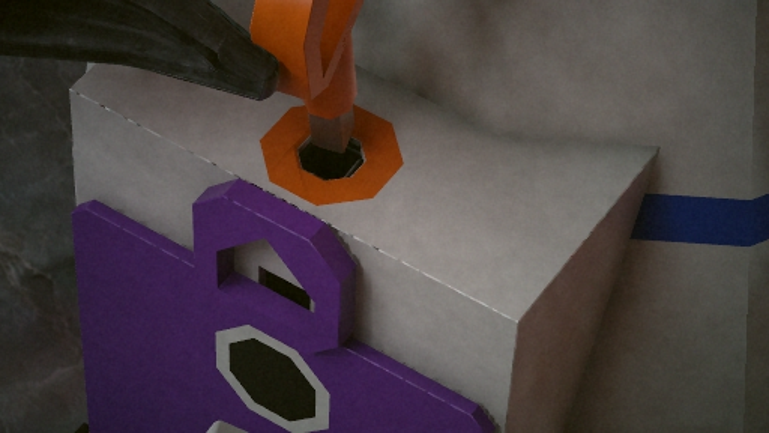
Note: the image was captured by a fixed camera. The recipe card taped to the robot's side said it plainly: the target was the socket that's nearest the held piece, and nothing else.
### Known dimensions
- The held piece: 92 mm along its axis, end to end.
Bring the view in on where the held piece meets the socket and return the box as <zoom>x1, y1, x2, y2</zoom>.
<zoom>230, 0, 440, 210</zoom>
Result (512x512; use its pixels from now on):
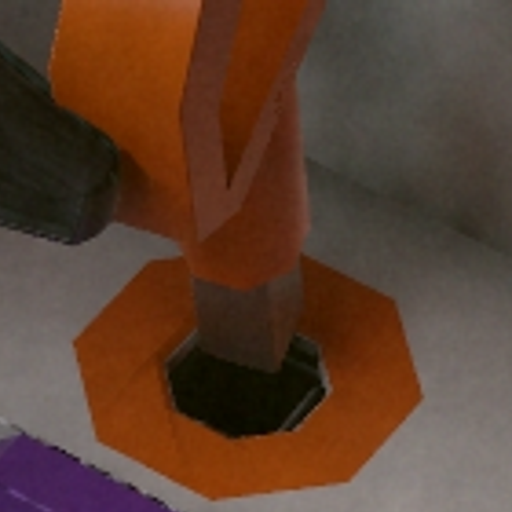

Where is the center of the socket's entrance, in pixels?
(247, 370)

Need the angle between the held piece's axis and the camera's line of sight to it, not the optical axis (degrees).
28°

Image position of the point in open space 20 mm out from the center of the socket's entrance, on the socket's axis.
(252, 226)

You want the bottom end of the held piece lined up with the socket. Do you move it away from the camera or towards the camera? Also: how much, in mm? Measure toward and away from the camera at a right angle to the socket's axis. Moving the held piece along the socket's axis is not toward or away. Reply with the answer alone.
towards, 2 mm

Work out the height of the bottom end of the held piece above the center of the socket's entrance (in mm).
2 mm

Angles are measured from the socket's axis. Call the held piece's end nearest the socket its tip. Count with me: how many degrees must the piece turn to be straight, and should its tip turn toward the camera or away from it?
15 degrees, toward the camera.

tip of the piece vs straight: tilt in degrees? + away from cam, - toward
+15°

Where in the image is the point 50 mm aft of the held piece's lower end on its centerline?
(224, 81)

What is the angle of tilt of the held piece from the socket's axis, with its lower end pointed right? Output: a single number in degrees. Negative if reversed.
+4

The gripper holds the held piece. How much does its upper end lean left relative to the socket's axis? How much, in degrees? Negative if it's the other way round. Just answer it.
+4

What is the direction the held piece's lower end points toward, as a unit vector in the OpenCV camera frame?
[0.04, 0.44, 0.90]

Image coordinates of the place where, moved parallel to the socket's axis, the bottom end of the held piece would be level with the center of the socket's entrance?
(253, 358)
